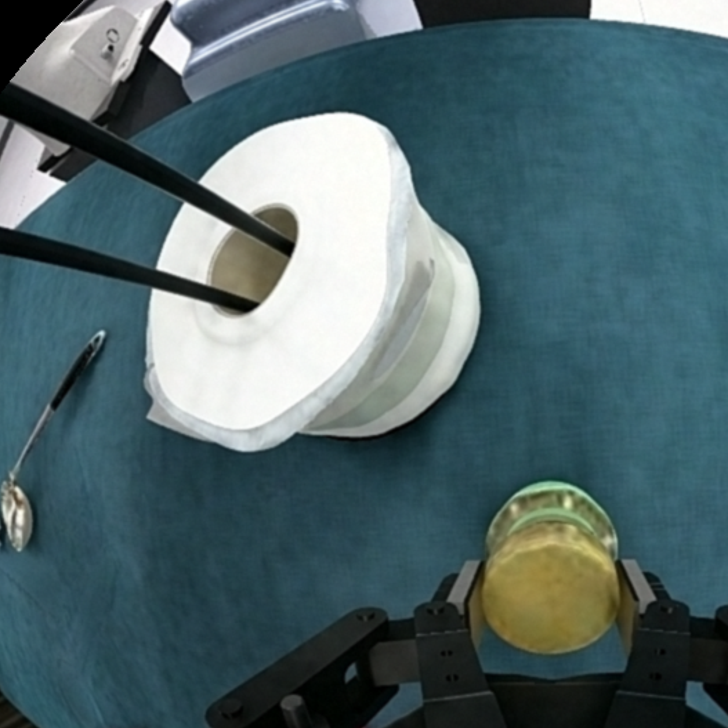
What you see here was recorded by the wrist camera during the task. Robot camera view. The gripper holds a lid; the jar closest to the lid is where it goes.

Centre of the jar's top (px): (551, 565)
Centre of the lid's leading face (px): (550, 579)
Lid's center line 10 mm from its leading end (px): (550, 596)
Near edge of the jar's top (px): (550, 513)
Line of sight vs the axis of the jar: 18 degrees
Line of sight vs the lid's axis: 35 degrees
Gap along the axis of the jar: 17 mm
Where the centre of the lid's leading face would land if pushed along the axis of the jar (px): (550, 565)

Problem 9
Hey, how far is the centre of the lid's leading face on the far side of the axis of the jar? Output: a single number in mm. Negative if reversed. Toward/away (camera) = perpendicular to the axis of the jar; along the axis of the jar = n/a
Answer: 0

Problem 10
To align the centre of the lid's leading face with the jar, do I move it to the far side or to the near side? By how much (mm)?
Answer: 0 mm

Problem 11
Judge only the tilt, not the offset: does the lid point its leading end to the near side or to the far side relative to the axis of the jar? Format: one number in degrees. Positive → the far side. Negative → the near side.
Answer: -15

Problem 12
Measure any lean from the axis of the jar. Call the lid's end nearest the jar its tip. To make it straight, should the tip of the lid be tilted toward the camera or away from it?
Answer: The tip should be tilted 15° away from the camera.
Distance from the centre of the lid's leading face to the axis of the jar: 1 mm
